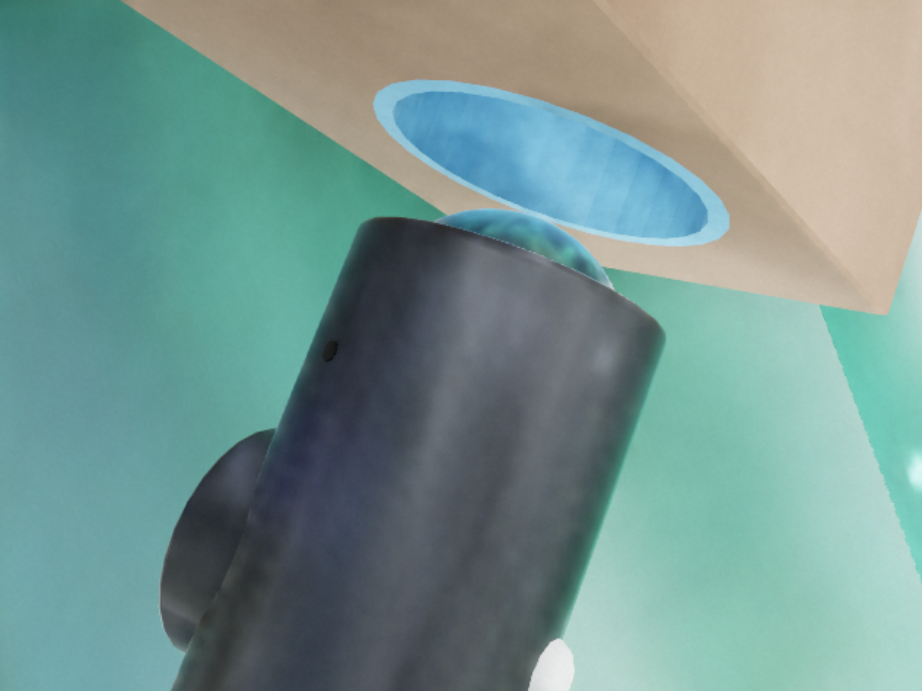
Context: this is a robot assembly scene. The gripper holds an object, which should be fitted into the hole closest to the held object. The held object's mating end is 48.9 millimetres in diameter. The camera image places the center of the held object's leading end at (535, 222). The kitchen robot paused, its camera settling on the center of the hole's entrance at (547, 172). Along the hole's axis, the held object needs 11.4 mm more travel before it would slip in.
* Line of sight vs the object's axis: 74 degrees
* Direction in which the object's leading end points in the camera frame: [0.35, -0.93, 0.13]
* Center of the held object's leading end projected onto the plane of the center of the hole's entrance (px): (560, 154)
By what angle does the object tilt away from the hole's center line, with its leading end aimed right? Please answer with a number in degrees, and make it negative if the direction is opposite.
1
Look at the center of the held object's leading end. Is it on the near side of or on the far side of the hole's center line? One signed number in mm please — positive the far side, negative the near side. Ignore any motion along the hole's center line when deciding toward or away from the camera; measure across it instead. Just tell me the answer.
-11
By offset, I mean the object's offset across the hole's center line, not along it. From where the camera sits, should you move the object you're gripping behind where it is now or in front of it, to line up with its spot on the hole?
Behind
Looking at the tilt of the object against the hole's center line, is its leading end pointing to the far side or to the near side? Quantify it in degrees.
Far side, 2 degrees
